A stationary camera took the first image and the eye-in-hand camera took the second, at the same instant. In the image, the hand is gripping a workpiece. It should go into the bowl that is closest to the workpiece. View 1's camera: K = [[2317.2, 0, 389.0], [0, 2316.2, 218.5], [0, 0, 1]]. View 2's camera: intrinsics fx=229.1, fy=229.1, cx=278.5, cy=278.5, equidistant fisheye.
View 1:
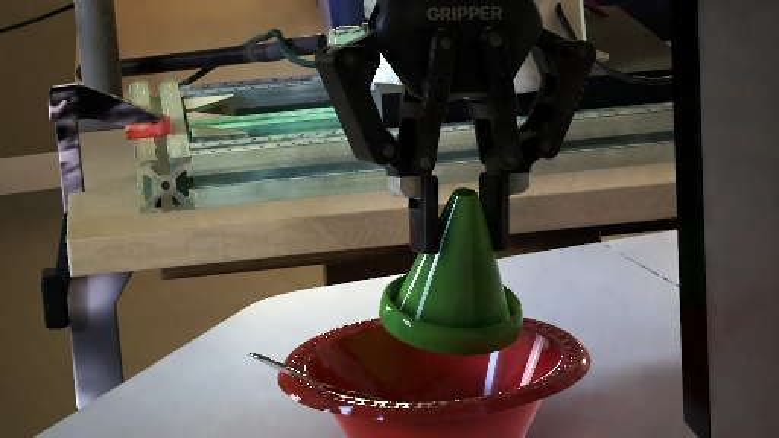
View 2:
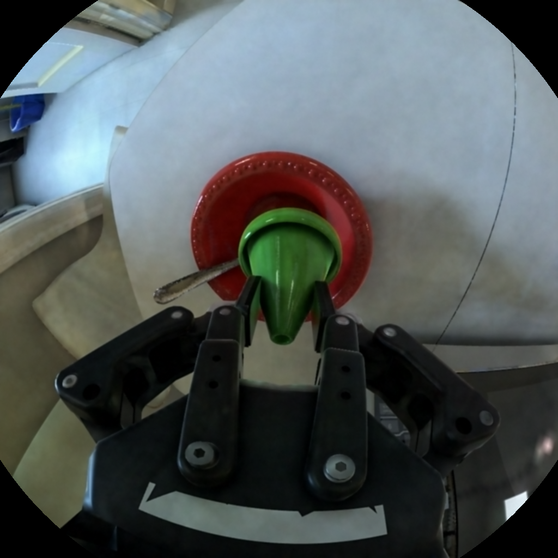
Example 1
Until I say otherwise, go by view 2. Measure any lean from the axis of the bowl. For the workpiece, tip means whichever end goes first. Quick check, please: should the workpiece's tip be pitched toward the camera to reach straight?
No
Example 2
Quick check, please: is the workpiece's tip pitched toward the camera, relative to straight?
Yes
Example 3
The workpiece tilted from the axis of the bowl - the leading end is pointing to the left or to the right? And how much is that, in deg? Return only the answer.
Left, 9 degrees
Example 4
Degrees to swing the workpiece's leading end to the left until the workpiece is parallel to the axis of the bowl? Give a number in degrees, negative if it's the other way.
-9
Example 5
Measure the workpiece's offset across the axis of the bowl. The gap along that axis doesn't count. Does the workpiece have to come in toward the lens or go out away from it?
out
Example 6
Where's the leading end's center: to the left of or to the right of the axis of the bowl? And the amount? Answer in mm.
Right, 10.3 mm
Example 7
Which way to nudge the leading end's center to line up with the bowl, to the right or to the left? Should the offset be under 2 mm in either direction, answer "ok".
Left
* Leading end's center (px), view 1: [450, 322]
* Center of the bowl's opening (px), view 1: [433, 356]
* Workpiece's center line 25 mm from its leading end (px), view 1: [456, 276]
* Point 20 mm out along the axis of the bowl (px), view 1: [430, 316]
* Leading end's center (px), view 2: [290, 251]
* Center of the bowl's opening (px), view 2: [274, 254]
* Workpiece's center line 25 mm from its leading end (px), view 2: [288, 276]
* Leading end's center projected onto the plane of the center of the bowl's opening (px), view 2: [292, 245]
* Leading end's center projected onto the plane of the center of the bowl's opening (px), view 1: [451, 346]
